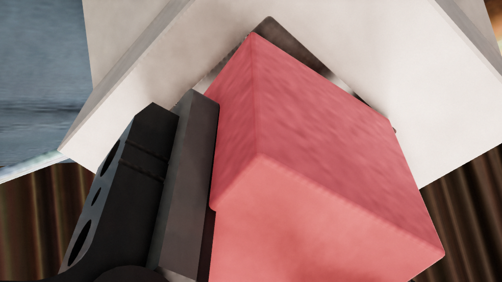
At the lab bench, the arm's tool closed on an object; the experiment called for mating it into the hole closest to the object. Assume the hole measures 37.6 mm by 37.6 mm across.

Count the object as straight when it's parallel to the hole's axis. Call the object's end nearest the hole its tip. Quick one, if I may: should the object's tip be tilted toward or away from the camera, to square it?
Toward

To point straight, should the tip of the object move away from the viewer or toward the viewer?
toward

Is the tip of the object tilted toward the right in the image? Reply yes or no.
no

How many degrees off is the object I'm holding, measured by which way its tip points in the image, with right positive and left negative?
-6°

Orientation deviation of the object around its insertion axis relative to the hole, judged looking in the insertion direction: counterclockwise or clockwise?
counterclockwise
